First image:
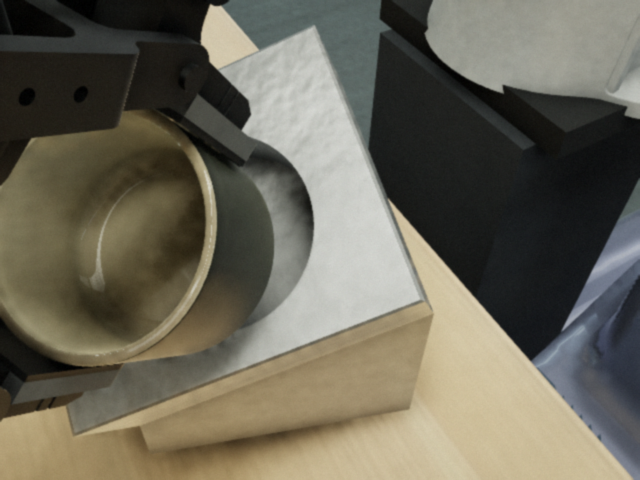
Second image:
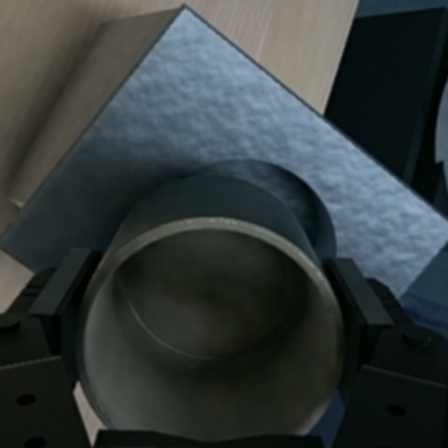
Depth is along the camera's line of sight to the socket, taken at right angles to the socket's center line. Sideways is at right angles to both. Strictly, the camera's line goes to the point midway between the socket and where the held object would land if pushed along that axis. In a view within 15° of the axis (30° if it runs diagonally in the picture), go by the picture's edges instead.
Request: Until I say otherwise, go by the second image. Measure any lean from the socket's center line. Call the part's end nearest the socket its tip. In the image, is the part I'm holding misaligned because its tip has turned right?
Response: Yes
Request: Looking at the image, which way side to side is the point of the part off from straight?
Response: Right
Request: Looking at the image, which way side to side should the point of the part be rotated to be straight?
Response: Left
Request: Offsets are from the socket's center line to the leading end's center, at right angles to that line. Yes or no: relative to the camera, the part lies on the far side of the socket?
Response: No
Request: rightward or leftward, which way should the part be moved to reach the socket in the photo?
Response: rightward
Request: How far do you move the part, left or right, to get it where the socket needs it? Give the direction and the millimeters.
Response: 8.8 mm right
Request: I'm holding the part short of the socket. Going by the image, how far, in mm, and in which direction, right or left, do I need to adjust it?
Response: 8.8 mm, right
